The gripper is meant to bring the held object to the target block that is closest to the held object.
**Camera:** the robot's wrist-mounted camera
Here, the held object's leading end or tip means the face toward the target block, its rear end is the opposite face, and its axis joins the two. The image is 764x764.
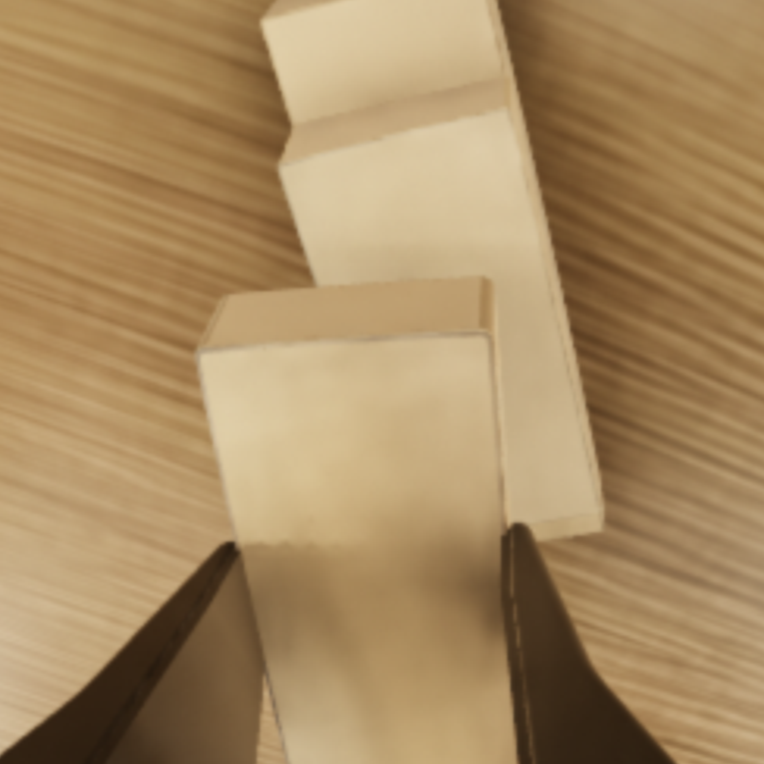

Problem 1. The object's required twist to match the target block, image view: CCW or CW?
CCW
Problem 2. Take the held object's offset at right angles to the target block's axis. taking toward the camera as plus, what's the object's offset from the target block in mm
-10 mm
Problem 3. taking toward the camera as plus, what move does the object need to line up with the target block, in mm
+10 mm
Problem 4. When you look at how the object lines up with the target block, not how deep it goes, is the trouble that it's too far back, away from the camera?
Yes
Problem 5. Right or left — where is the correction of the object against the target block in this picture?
Right
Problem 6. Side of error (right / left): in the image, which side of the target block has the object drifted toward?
Left
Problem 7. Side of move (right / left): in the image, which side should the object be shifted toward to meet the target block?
Right
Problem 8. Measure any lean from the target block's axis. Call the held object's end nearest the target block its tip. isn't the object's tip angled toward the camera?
no
